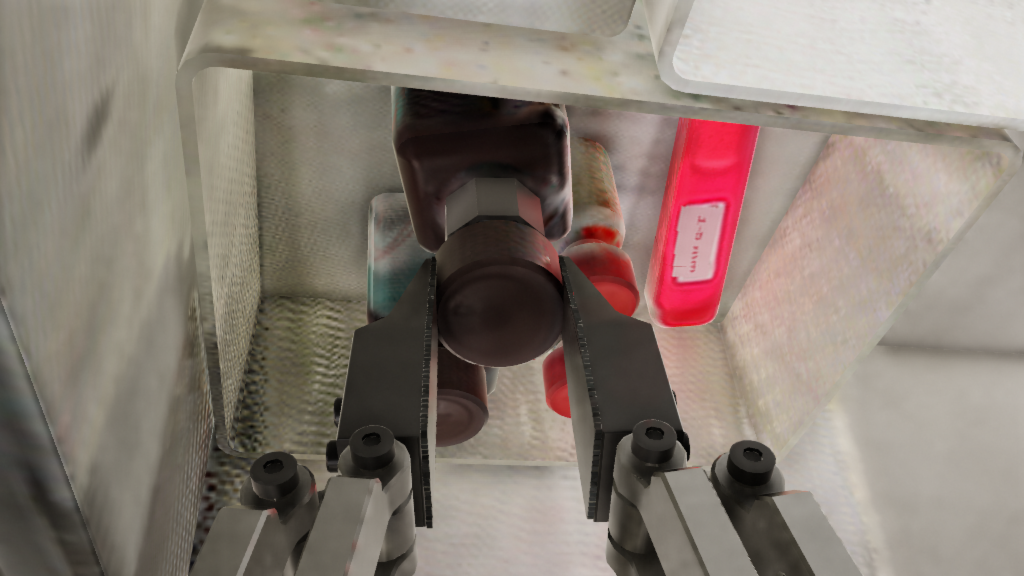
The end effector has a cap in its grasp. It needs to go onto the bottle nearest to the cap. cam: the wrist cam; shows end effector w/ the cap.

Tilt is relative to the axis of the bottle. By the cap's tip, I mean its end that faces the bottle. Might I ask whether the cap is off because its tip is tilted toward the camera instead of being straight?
No
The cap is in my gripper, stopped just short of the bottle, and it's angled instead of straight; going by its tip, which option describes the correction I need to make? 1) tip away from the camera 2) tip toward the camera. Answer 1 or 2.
2
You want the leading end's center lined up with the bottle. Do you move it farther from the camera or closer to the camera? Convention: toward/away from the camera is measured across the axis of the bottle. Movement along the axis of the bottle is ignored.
Farther
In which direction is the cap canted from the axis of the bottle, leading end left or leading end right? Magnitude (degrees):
0 deg
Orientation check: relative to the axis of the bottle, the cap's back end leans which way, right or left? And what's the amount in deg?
0 deg
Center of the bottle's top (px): [495, 250]
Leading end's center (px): [496, 274]
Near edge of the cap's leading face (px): [491, 218]
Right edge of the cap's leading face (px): [562, 269]
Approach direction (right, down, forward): [-0.08, -0.76, 0.65]
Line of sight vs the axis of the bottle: 47 deg
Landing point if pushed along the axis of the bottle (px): [493, 243]
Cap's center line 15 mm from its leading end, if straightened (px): [501, 331]
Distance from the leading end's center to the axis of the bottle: 2.2 mm
